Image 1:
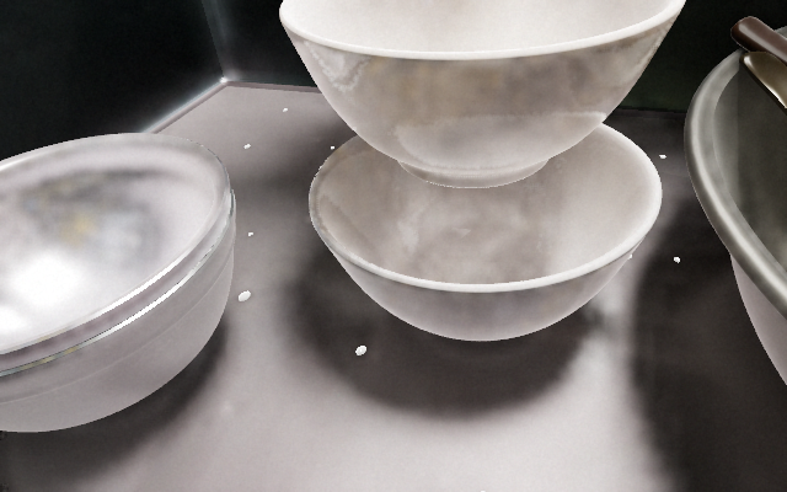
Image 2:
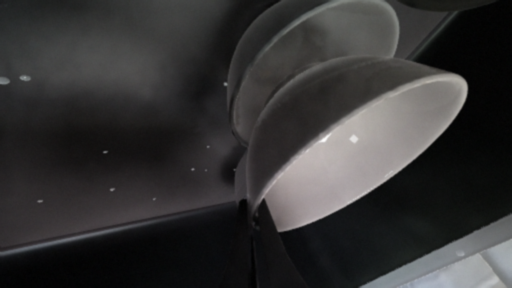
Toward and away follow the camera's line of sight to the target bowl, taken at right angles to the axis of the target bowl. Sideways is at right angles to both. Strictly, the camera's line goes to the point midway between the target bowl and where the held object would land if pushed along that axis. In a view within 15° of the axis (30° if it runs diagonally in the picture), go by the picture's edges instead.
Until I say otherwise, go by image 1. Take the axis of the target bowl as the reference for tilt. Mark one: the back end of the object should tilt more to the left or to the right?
left
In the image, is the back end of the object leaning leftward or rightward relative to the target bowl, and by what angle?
Rightward, 2°
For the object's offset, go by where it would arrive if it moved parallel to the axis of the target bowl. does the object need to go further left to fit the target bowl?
no
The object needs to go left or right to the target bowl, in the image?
Right
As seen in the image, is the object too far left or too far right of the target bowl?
Too far left
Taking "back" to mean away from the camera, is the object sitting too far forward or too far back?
too far back
